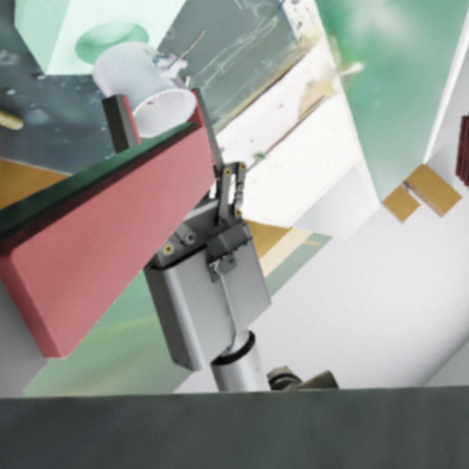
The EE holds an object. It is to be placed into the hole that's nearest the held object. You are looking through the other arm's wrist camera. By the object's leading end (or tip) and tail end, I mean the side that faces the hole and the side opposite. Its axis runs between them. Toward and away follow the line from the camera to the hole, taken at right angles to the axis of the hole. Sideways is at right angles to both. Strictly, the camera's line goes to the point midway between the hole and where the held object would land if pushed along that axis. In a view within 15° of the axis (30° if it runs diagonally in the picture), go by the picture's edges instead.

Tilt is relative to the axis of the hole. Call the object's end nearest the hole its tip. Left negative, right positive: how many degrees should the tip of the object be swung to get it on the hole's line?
5°
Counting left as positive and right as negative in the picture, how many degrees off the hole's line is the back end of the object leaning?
-5°
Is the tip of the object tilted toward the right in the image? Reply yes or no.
no
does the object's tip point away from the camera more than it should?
yes
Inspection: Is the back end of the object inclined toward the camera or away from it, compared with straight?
The back end is inclined 10° toward the camera.
